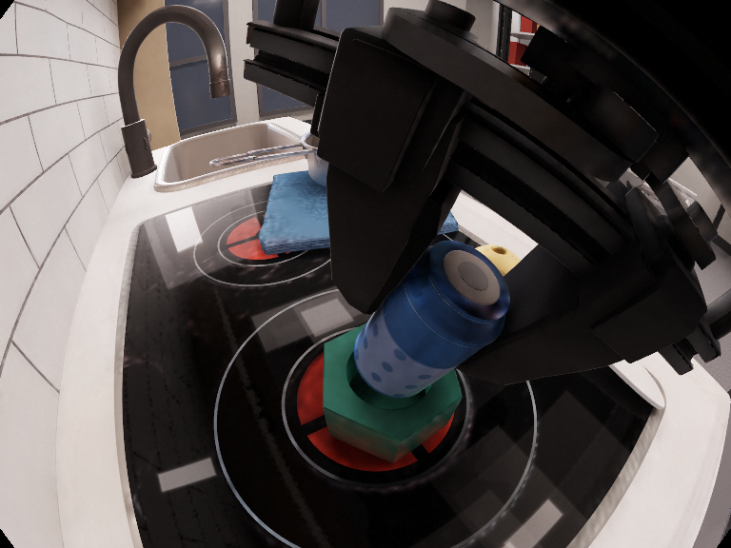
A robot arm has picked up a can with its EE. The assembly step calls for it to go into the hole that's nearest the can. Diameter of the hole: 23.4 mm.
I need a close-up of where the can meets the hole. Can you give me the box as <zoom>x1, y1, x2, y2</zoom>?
<zoom>240, 190, 560, 510</zoom>
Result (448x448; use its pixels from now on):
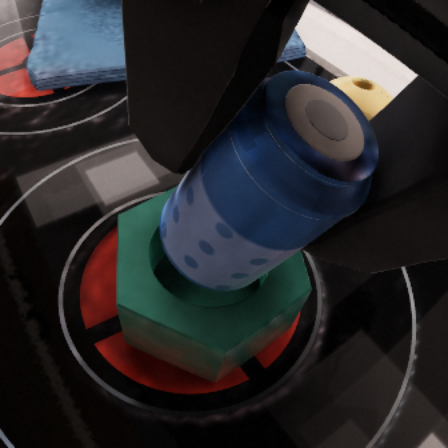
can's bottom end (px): (214, 236)
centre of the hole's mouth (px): (210, 251)
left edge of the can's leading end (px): (158, 218)
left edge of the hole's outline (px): (149, 243)
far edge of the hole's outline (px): (216, 205)
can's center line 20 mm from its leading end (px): (269, 181)
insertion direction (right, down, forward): [-0.01, 0.78, 0.63]
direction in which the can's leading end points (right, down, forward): [-0.34, 0.62, 0.71]
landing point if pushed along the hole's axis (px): (212, 250)
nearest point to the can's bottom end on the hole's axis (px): (212, 237)
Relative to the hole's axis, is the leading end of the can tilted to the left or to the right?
left
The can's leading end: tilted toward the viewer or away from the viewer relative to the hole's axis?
away
